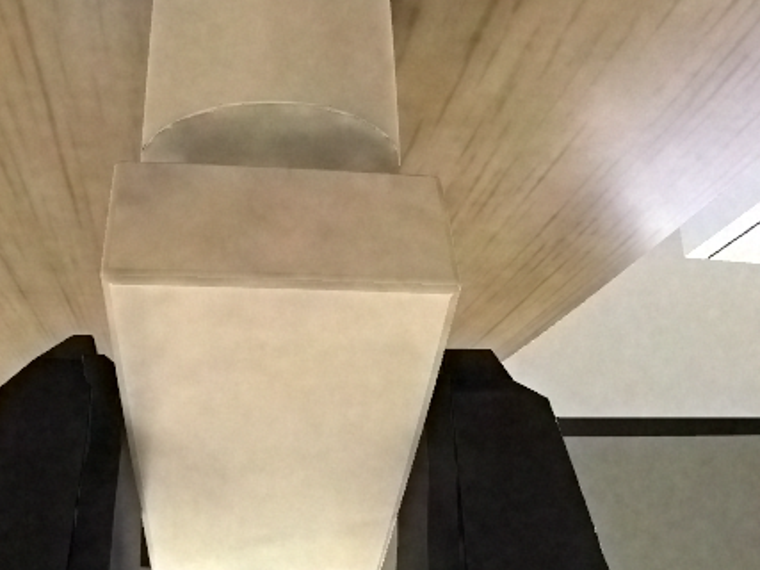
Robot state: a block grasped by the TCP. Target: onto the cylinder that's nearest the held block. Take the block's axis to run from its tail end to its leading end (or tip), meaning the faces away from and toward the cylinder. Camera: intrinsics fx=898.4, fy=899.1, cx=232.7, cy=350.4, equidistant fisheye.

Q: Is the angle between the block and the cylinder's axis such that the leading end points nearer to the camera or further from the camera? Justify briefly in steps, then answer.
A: If it were straight, the block would be seen about 76° from end-on
It's seen about 53° from end-on
Its tail end leans 76 - 53 = 23° nearer to the camera, so its leading end points further from the camera
So: Further
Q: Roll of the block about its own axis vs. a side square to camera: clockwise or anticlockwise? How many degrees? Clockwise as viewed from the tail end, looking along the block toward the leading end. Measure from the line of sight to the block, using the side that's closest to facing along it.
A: 1° clockwise
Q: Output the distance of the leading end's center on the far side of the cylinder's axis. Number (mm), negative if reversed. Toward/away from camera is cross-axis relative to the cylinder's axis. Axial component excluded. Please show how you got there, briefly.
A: Leading end at (272, 365), cylinder at (270, 170)
Gap along the axis ≈ 20.1 mm
Pushed straight on, it lands at (273, 206)
Its miss has a component of 36.2 px further from the camera
Scale that way ≈ 3.57 px/mm
Offset = 36.2 / 3.57 = 10.1 mm
So: +10.1
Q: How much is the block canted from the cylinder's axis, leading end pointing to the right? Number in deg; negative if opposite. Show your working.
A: Leading end at (272, 365)
10 mm back along its center line: (271, 438)
If it were straight, that would be at (272, 451)
The difference has a component of 0.4 px to the left
At about 8.96 px/mm, that's 0.4 / 8.96 = 0.0 mm
Its tail end leans asin(0.0 / 10) = 0° that way
So: 0
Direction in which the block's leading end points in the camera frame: [0.03, -0.79, 0.62]
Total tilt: 23°
